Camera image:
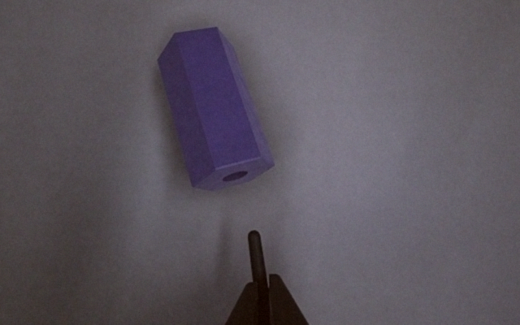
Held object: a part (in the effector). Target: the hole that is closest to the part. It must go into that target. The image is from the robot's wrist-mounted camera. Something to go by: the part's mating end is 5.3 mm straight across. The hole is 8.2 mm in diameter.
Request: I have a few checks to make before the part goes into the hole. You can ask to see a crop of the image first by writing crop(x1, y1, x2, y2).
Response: crop(160, 145, 340, 325)
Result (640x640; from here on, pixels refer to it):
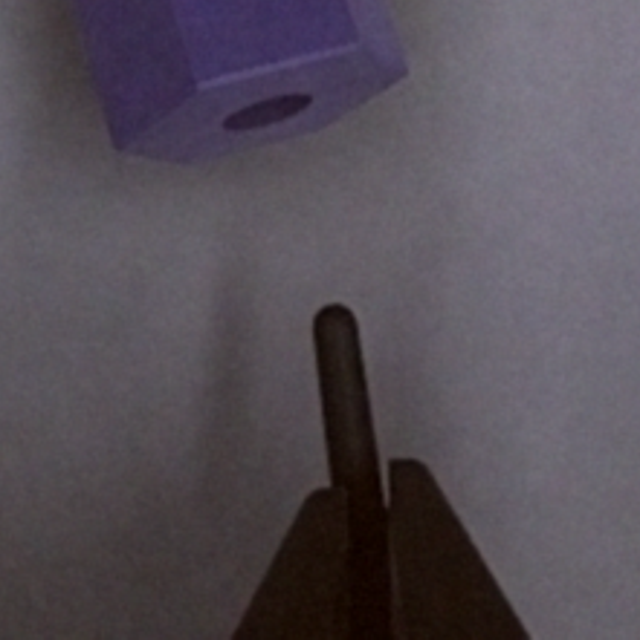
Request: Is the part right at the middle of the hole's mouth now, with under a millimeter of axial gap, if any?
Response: no
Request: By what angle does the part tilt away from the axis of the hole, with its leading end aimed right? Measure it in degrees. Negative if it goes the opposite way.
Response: 9
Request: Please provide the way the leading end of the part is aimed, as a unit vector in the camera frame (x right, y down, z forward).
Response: [-0.13, -0.99, -0.09]
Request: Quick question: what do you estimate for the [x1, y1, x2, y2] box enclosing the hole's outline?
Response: [221, 93, 312, 130]
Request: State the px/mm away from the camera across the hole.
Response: 3.0
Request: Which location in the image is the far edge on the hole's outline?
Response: (271, 123)
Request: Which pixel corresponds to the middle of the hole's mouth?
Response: (267, 112)
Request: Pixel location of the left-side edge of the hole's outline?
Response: (221, 127)
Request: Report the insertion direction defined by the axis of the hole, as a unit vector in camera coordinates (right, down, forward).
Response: [-0.31, -0.91, 0.27]
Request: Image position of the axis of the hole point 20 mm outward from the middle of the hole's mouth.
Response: (338, 336)
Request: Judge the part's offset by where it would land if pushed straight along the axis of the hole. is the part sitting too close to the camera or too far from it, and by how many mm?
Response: too far from the camera, 7.6 mm
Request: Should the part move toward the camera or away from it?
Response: toward
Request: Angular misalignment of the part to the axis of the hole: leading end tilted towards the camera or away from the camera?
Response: towards
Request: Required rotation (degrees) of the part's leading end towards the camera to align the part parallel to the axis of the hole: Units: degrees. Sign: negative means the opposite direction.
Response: -22
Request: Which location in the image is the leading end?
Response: (331, 305)
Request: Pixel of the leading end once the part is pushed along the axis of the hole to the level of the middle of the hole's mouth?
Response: (277, 131)
